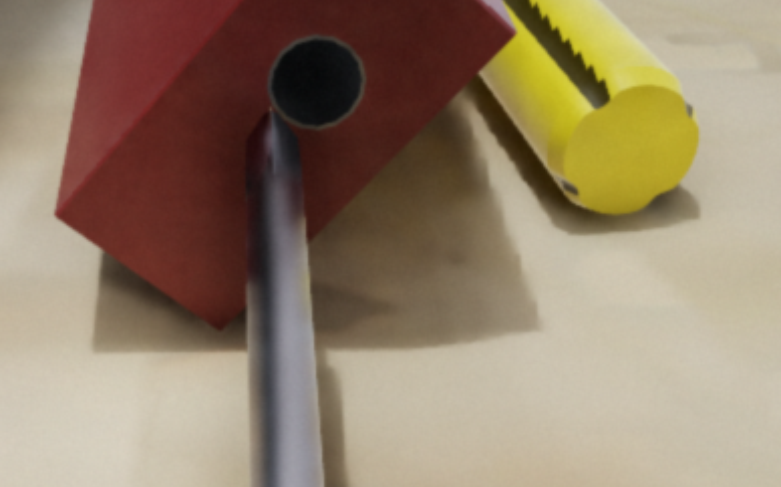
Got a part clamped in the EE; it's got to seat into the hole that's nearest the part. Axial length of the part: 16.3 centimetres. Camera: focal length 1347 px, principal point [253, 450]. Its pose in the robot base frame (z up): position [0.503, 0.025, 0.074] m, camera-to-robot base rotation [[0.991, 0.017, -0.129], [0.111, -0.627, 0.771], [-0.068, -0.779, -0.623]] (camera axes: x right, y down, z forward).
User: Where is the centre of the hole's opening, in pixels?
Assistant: [316, 83]
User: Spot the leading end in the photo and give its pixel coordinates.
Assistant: [270, 112]
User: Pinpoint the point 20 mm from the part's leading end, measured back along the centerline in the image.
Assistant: [275, 241]
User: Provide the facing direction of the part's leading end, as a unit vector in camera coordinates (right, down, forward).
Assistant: [-0.01, -0.68, 0.74]
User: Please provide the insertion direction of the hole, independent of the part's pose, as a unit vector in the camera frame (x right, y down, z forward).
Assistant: [-0.03, -0.62, 0.78]
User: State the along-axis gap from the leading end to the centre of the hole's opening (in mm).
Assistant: 0.9
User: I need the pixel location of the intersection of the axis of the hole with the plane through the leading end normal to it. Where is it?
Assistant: [317, 87]
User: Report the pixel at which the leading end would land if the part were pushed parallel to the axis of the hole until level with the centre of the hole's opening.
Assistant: [270, 108]
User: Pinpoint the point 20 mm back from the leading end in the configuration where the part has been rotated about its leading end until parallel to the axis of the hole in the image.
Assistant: [280, 225]
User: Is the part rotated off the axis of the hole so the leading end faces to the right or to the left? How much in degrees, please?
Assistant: 2° right
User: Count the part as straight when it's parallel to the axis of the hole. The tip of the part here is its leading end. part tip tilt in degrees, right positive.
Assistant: 2
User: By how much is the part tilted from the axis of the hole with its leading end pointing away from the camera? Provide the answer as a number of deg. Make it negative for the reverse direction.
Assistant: -4
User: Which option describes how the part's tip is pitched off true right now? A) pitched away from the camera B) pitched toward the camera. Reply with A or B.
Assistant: B
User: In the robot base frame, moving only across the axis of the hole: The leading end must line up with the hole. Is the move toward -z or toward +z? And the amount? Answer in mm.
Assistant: 2.0 mm +z
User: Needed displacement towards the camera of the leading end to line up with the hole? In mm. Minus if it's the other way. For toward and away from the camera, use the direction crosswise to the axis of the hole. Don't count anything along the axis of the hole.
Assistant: +1.7
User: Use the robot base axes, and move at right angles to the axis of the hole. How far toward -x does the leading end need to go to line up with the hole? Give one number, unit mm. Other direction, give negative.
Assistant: -4.1
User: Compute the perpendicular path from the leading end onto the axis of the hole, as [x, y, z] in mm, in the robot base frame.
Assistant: [4.1, 0.6, 2.0]
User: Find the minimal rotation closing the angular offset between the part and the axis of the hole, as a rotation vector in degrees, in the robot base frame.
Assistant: [-4, -1, 1]
